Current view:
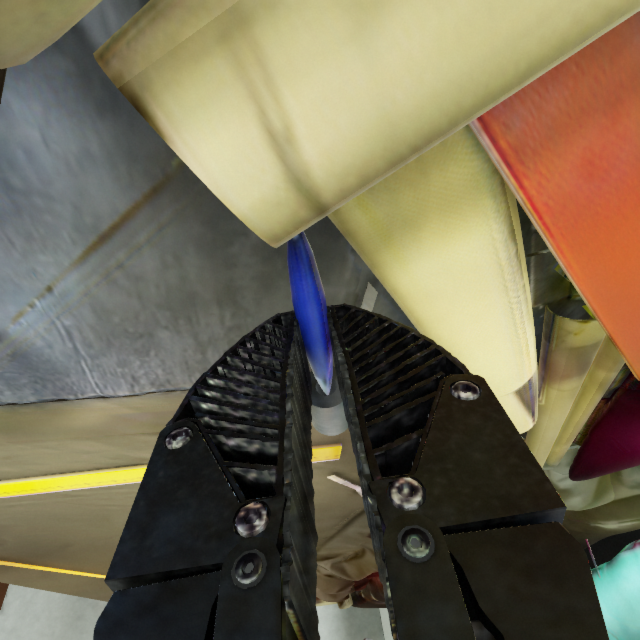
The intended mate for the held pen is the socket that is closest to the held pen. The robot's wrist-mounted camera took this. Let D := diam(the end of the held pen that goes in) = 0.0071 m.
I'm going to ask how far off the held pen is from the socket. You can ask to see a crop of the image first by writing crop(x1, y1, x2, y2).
crop(270, 330, 370, 430)
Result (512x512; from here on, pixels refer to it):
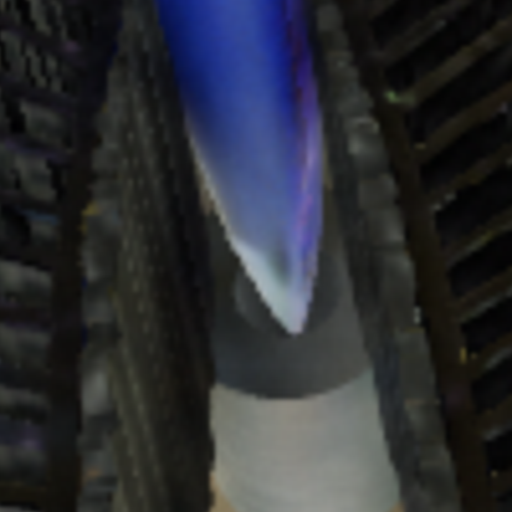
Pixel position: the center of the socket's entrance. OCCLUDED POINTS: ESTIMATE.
[287, 286]
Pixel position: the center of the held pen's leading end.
[294, 326]
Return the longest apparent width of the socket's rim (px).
108 px
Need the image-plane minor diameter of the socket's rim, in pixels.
96 px
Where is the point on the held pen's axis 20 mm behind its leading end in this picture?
[270, 200]
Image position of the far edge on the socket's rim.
[279, 240]
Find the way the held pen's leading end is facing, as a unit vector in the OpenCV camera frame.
[0.10, 0.60, 0.79]
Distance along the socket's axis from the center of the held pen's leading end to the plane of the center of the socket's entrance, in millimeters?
4 mm
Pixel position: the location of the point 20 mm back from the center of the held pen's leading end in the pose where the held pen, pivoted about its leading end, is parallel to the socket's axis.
[271, 196]
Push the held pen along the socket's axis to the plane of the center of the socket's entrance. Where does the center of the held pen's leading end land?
[299, 350]
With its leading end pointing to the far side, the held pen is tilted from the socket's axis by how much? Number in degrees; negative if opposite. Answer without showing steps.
+1
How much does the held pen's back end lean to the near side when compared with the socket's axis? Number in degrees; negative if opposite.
+1
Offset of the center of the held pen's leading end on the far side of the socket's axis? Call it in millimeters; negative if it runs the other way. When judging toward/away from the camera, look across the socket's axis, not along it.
-6
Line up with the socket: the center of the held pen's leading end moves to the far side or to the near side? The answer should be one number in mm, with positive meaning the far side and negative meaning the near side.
+6
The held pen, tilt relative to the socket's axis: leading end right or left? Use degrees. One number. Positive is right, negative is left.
0
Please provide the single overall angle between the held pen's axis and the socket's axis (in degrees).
1°
